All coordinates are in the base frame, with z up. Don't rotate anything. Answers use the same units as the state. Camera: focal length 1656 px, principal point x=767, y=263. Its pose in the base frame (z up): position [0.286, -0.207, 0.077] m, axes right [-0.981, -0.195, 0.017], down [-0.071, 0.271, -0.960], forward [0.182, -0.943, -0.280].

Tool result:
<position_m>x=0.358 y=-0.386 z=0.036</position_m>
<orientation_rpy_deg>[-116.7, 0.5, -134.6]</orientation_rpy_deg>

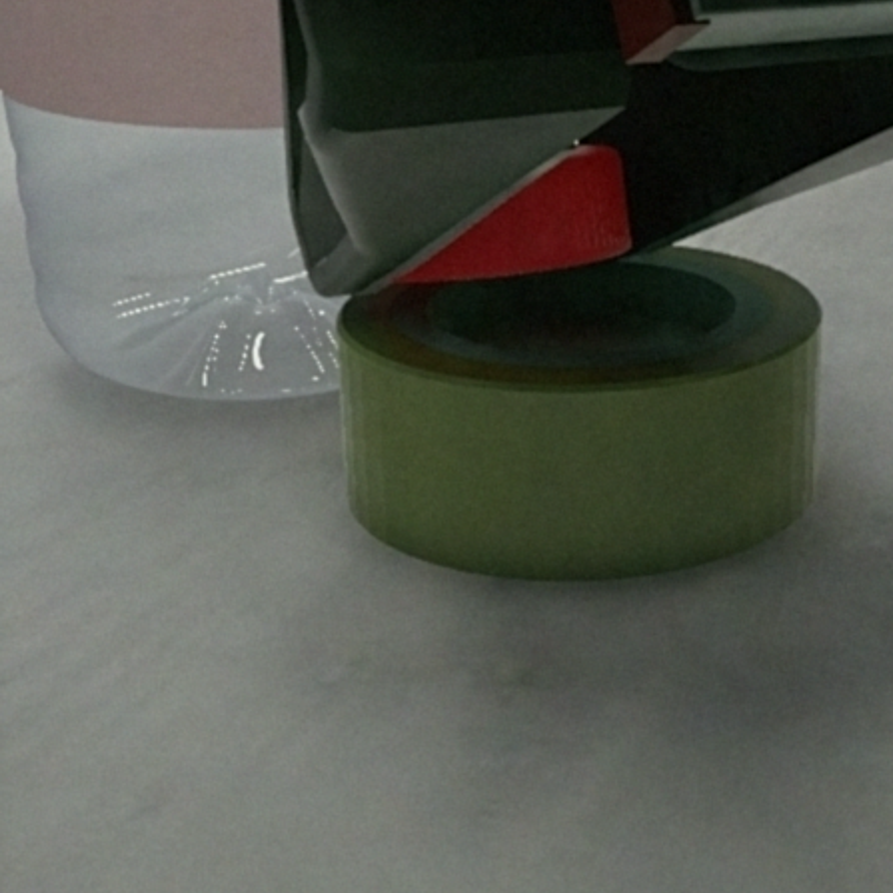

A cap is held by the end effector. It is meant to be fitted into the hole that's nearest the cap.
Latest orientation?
[-116.7, 0.5, -134.6]
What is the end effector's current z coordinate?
0.036
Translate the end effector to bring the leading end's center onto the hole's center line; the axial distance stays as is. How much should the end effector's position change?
x=-0.011 y=0.000 z=0.000
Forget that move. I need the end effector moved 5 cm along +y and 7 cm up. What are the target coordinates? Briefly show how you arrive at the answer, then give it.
Now at x=0.358 y=-0.386 z=0.036
Move by x=0.000 y=0.050 z=0.070
x: 0.358 + 0.000 = 0.358
y: -0.386 + 0.050 = -0.336
z: 0.036 + 0.070 = 0.106
=> x=0.358 y=-0.336 z=0.106
